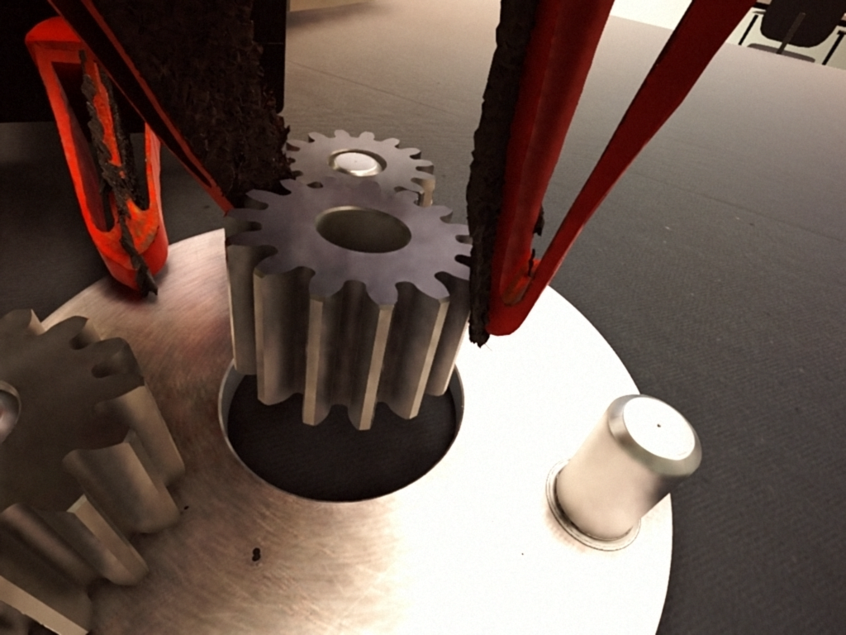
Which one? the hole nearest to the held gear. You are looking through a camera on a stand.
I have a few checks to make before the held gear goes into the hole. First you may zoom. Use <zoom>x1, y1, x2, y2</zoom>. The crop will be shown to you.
<zoom>60, 100, 500, 540</zoom>
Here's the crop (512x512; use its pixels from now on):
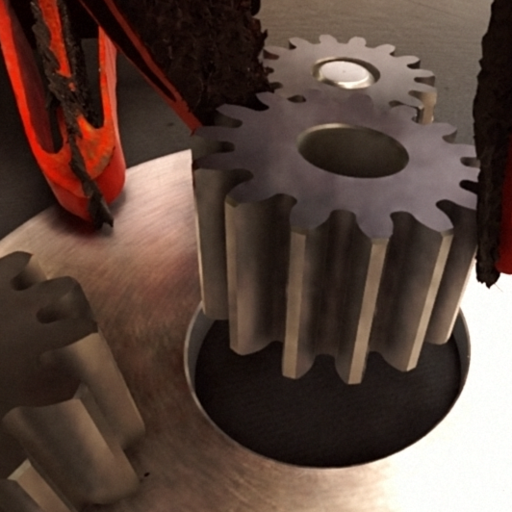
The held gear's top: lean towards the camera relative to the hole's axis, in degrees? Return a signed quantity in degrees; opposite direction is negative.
-5
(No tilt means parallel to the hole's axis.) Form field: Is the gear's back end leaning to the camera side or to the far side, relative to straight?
The back end leans 5° to the far side.
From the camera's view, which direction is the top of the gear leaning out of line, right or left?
Right
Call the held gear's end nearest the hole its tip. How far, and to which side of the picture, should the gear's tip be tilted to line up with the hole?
4° to the right
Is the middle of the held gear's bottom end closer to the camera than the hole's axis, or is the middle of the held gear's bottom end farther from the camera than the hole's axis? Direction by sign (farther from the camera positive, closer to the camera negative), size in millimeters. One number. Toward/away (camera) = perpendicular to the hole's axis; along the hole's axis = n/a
0
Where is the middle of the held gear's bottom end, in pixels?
x=336, y=283
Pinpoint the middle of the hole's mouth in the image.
x=334, y=331
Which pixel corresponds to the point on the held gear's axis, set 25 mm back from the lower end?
x=353, y=150
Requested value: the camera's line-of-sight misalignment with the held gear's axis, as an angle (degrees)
48°
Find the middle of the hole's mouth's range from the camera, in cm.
9.9 cm
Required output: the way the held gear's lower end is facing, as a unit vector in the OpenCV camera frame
[-0.19, 0.78, 0.60]
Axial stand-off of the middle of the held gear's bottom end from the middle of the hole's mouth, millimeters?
13 mm
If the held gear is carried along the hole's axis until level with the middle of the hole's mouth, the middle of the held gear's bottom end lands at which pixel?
x=334, y=330
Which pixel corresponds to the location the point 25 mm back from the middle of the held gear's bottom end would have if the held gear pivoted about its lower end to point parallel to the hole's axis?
x=340, y=158
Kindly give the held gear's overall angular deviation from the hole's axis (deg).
7°
